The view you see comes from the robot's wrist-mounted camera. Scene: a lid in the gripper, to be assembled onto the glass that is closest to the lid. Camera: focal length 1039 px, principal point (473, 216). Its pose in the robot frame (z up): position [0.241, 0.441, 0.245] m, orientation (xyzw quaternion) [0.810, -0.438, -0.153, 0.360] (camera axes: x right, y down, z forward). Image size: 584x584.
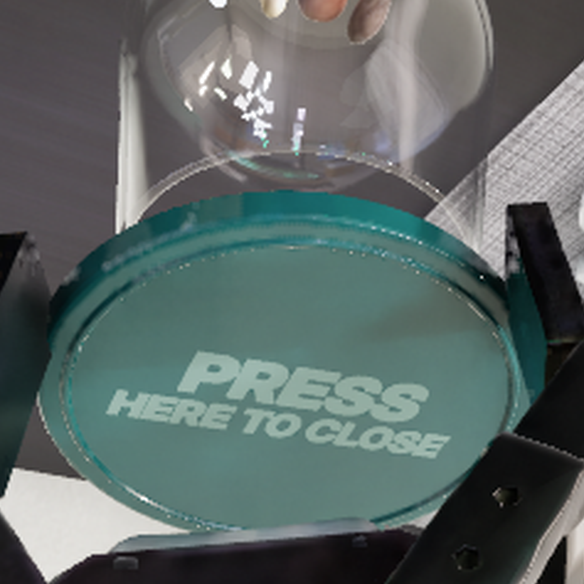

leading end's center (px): (292, 378)
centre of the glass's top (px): (301, 280)
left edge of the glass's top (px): (112, 270)
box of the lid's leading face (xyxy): [37, 189, 529, 518]
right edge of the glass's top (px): (480, 289)
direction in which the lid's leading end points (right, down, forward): [-0.11, -0.64, 0.76]
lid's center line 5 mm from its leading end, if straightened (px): (291, 401)
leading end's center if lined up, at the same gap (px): (295, 379)
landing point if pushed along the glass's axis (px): (299, 279)

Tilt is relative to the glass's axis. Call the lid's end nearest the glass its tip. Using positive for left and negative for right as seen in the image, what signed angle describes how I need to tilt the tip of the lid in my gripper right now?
-2°

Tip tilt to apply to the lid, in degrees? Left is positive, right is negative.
-2°

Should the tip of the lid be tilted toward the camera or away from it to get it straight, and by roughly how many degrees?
Toward the camera, 6°

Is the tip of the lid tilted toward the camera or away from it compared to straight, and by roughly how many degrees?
Away from the camera, 6°

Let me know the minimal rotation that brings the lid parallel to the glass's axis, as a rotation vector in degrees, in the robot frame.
[1, -6, 0]

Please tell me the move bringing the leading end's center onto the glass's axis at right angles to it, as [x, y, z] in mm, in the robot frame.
[-0.1, -0.6, 0.0]
